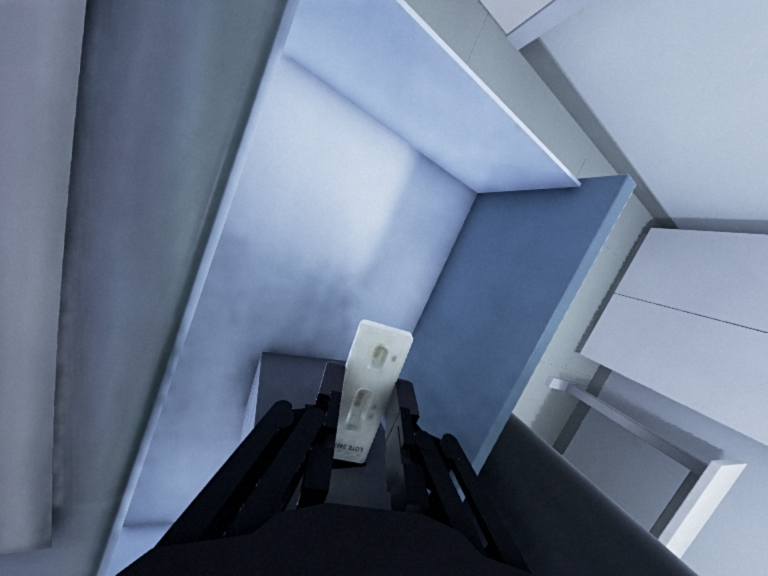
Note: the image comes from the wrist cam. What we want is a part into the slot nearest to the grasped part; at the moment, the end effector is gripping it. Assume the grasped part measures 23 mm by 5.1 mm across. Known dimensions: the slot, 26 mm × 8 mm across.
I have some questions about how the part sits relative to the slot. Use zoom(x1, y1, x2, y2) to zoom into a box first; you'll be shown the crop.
zoom(260, 310, 470, 520)
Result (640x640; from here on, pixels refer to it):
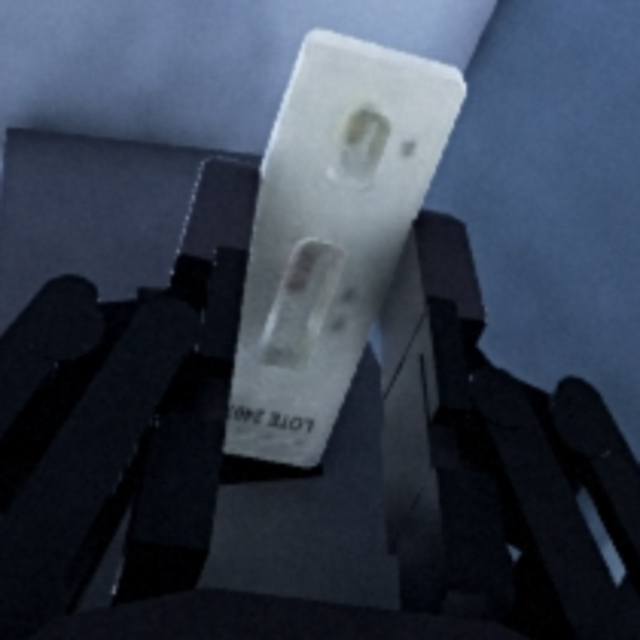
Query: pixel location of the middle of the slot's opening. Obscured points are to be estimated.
(242,459)
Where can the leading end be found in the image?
(245,443)
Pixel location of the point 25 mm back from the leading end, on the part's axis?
(294,312)
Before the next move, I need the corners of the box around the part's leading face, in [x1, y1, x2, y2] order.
[170, 415, 316, 471]
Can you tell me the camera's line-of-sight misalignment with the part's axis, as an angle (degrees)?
43.1
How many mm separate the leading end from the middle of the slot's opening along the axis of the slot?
2.8 mm
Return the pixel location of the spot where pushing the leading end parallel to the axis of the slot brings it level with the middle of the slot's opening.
(240,458)
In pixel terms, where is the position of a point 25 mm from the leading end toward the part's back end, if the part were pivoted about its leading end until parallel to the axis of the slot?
(296,306)
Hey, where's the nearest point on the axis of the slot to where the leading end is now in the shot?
(248,444)
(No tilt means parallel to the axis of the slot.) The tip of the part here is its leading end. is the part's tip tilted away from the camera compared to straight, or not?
yes
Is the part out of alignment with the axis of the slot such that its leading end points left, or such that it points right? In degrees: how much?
0.0°
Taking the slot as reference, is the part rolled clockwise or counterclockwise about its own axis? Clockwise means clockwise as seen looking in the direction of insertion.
Clockwise
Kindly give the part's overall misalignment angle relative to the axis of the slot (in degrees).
3.2
